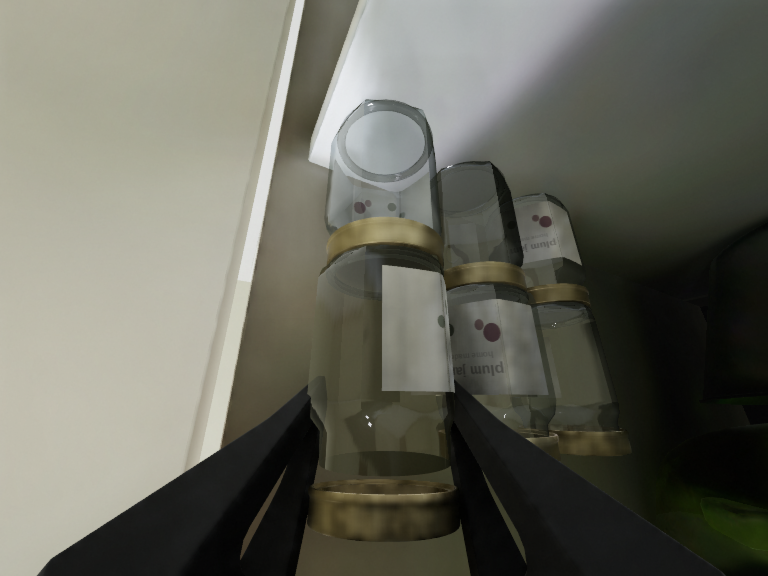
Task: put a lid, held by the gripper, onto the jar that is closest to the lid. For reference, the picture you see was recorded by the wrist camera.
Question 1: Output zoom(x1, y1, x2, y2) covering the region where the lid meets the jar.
zoom(270, 316, 530, 576)
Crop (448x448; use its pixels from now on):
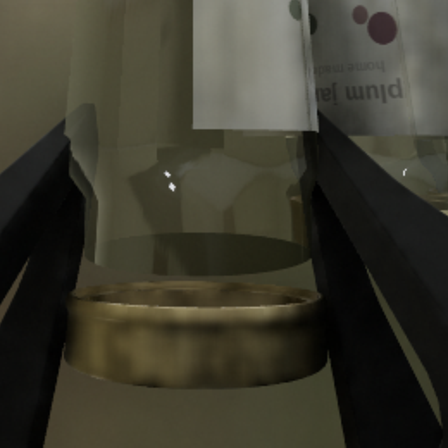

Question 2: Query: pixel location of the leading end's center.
(196, 291)

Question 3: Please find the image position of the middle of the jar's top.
(198, 250)

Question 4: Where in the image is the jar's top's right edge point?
(311, 250)

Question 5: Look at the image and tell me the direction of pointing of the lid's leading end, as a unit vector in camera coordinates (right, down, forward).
[0.01, -0.87, 0.50]

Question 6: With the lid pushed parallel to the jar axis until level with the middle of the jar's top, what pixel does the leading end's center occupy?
(196, 244)

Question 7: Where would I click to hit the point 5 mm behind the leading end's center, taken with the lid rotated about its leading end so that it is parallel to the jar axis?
(196, 323)

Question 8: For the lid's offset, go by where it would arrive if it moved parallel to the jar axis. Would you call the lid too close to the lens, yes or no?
No

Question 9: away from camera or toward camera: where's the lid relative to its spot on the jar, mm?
away from camera, 6.1 mm

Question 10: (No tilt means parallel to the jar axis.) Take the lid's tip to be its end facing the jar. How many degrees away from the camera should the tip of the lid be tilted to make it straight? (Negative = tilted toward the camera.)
-8°
